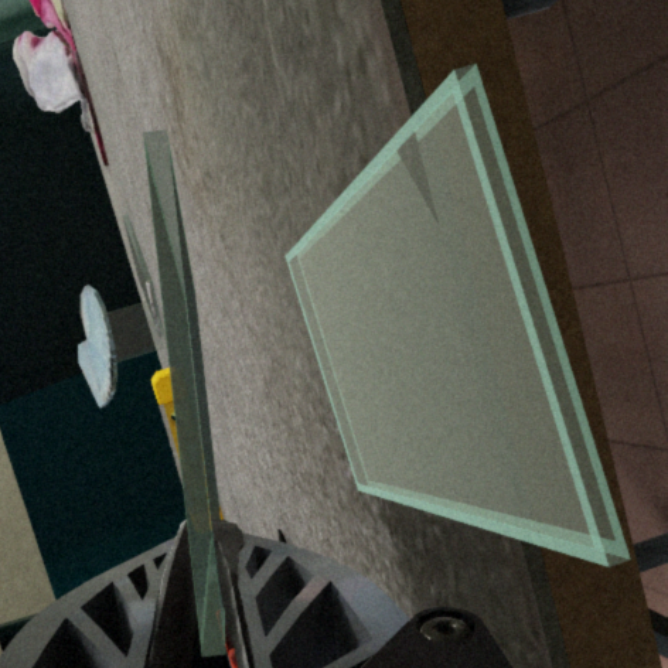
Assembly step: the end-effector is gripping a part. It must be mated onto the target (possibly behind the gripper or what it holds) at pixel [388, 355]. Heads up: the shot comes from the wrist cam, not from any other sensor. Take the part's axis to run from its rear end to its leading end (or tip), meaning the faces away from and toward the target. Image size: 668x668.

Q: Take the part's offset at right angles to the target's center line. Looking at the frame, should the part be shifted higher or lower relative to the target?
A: Lower
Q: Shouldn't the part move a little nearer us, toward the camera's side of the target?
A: Yes
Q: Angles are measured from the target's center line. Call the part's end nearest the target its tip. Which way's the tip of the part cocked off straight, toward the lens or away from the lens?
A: Toward
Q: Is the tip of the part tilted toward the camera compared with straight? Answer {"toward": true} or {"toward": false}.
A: {"toward": true}
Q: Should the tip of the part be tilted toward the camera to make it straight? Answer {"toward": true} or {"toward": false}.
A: {"toward": false}
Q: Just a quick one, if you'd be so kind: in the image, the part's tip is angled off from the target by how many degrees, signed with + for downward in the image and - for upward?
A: +10.8°
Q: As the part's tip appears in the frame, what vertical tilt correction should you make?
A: Tip tilted up
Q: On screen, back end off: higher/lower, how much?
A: Higher, 10.8°
